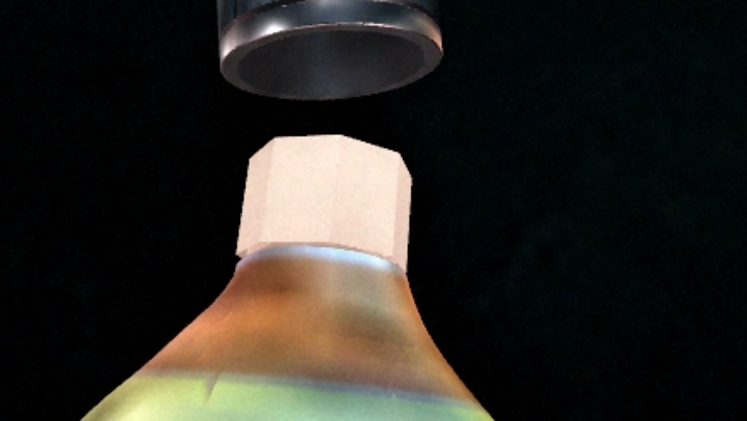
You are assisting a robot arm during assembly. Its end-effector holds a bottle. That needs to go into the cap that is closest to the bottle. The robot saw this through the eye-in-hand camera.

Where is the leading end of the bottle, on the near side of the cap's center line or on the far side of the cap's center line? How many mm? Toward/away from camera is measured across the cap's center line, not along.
Far side, 11 mm

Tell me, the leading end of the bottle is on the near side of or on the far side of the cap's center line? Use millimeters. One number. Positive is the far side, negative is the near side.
11

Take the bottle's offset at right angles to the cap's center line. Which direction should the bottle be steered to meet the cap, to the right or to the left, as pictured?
It should be steered to the right.

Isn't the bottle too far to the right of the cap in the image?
No

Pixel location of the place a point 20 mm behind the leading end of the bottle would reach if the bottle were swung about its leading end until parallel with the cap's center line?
(339, 297)

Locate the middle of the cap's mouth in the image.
(331, 67)

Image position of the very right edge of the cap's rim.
(426, 60)

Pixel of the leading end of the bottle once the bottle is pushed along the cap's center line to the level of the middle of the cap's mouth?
(326, 90)

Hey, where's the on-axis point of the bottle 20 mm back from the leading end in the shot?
(318, 295)

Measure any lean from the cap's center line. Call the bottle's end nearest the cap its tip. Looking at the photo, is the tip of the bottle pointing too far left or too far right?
It's pointing too far right.

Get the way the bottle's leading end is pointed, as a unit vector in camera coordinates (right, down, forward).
[0.10, -0.95, 0.30]

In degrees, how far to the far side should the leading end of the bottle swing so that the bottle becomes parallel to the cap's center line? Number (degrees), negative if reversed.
-12
